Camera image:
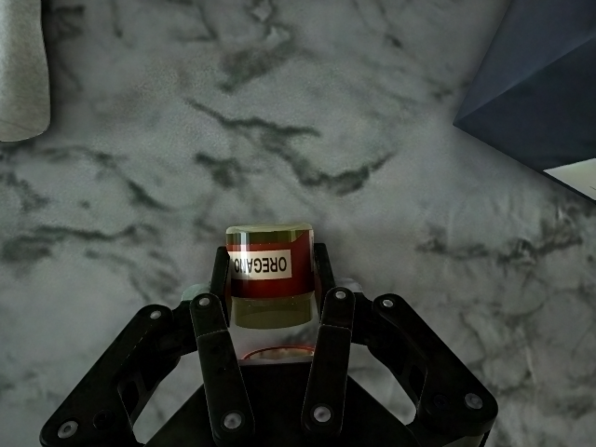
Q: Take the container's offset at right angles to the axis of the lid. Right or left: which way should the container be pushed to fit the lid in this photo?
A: It should be pushed to the right.

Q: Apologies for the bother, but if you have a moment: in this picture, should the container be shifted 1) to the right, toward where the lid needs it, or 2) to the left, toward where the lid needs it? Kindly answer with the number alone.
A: 1

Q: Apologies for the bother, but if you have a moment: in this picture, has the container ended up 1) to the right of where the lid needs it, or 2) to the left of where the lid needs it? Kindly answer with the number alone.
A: 2

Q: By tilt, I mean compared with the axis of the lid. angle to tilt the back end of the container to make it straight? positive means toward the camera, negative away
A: -2°

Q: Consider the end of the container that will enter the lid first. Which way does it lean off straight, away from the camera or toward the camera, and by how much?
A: Away from the camera, 2°
